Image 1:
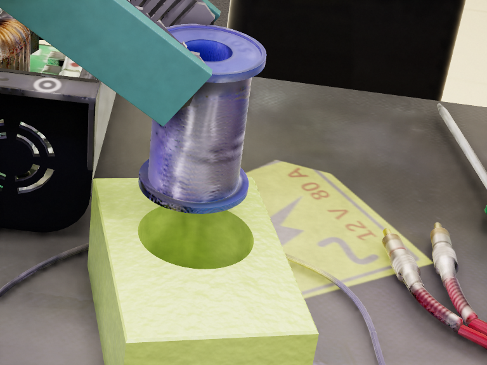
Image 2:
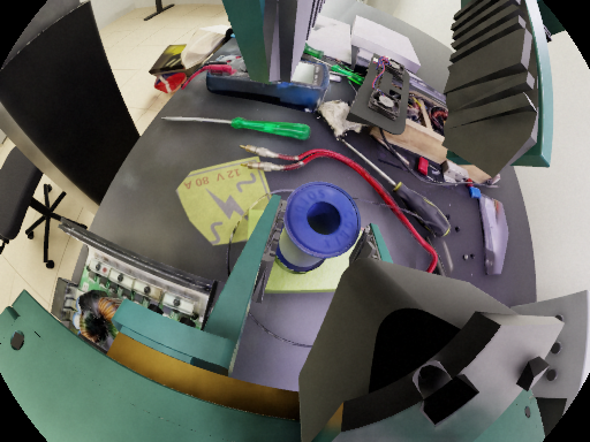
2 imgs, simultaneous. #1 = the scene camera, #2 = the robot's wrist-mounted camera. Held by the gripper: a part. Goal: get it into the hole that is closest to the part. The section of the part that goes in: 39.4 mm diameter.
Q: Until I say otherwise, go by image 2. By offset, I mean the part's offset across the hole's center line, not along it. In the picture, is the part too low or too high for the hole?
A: It's too low in the picture.
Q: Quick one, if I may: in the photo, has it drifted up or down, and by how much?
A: Down, 3 mm
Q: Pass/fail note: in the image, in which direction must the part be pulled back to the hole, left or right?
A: Right
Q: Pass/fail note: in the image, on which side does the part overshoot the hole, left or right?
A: Left
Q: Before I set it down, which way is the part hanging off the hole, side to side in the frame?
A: Left
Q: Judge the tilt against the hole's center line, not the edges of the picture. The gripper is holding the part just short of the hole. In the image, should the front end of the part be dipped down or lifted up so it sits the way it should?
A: down
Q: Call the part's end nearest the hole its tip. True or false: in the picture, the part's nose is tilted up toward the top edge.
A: True
